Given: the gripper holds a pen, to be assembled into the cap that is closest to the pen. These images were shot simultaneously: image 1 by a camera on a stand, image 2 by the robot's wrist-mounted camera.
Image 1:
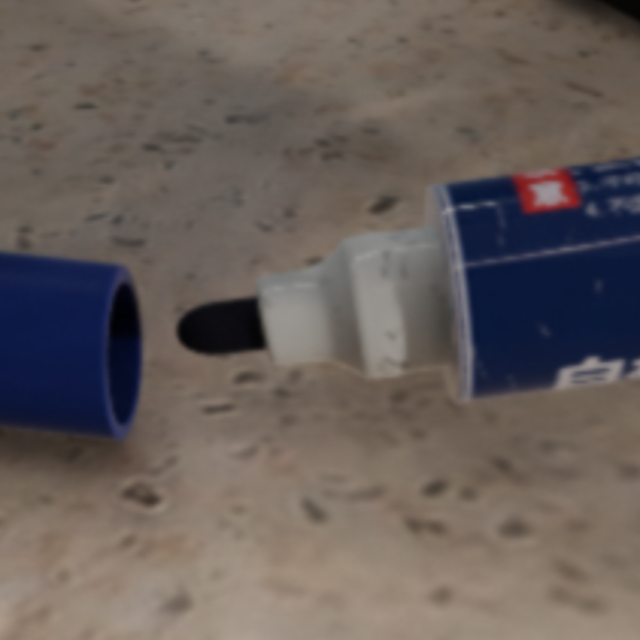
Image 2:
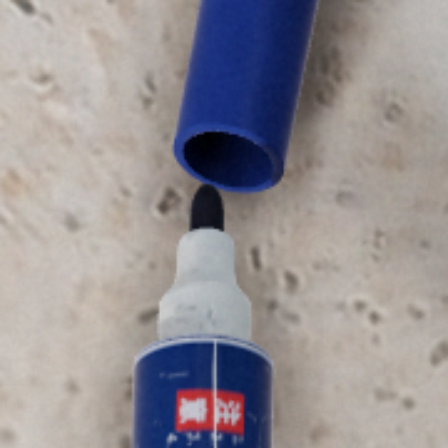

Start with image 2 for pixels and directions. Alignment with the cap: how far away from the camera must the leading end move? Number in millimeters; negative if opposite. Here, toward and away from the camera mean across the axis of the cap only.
3.8
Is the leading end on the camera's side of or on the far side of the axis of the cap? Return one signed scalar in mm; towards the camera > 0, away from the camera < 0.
3.8
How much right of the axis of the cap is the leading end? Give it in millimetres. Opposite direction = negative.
-2.1
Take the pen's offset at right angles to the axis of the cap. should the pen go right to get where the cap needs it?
yes
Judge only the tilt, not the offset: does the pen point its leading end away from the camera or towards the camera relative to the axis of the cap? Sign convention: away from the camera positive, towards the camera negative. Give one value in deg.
10.1
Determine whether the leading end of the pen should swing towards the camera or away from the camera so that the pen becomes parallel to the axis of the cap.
towards
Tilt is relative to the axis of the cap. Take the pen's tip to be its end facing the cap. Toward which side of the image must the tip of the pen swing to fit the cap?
Right
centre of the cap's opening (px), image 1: (124, 355)
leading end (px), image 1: (176, 334)
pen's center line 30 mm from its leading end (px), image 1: (509, 289)
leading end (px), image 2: (207, 186)
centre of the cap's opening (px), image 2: (228, 162)
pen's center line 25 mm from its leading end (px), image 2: (203, 376)
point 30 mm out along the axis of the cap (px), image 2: (184, 390)
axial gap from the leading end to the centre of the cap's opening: 5.3 mm
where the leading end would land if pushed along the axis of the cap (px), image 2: (215, 141)
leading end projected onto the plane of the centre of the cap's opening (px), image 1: (115, 327)
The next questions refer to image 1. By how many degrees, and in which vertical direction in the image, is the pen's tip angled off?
13.4° down
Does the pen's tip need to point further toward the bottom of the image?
No
